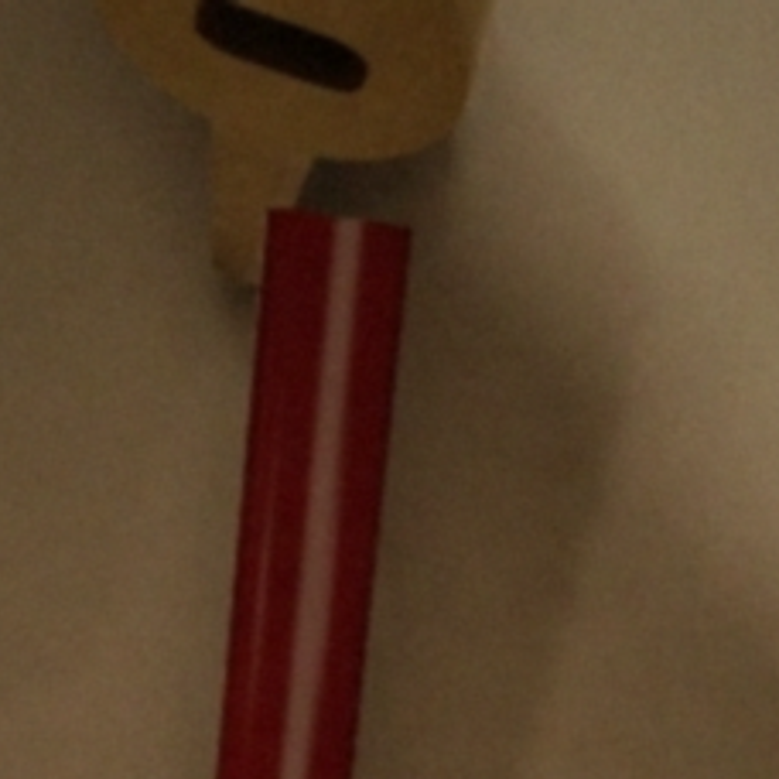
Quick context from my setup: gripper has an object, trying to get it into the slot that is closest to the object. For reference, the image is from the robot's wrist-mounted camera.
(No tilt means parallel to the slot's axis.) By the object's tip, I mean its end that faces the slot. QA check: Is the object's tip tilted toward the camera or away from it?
The tip is tilted 7° toward the camera.

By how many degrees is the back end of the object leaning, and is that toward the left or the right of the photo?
10°, toward the right.

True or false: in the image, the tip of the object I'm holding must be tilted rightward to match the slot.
True

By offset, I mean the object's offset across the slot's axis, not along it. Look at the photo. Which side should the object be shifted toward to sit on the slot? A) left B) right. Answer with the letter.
A

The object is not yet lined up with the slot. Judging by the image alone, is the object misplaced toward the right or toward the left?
Toward the right

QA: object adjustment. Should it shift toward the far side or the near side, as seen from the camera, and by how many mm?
Far side, 7.8 mm
